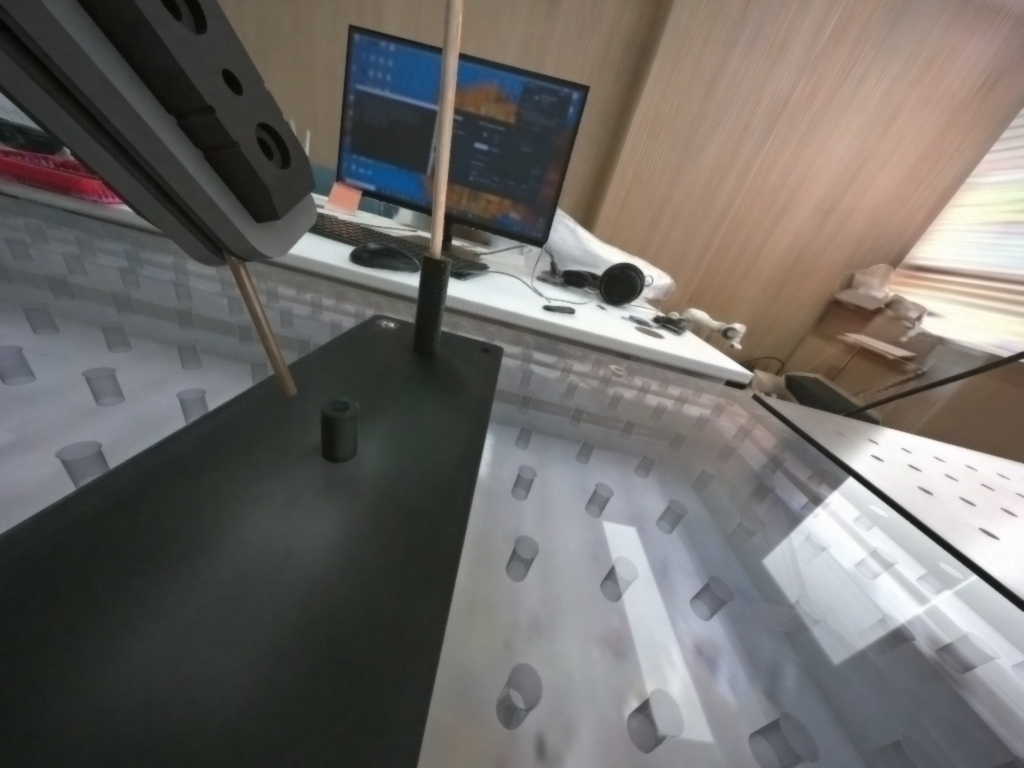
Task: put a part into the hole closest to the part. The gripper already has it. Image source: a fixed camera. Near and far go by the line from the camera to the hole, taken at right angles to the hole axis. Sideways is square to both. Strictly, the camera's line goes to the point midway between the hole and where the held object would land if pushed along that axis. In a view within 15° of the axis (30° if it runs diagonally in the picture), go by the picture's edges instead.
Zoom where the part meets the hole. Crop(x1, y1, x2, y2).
crop(180, 230, 390, 440)
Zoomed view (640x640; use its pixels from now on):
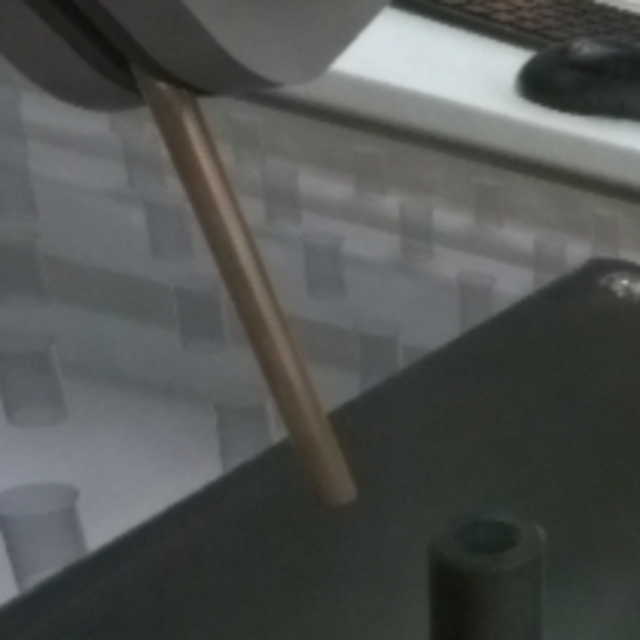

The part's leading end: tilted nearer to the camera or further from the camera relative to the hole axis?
nearer

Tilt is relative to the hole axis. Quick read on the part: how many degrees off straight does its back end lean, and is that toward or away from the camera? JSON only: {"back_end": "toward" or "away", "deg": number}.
{"back_end": "away", "deg": 17}

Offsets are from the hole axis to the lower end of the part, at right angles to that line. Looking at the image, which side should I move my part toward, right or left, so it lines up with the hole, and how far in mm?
Right, 9.3 mm

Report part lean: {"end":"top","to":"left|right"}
{"end":"top","to":"left"}

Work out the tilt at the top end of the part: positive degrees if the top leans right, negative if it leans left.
-15°
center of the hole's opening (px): [487, 537]
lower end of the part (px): [339, 501]
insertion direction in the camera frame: [-0.25, 0.86, 0.46]
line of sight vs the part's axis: 76°
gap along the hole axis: 1.6 mm
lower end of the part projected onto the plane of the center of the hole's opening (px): [340, 519]
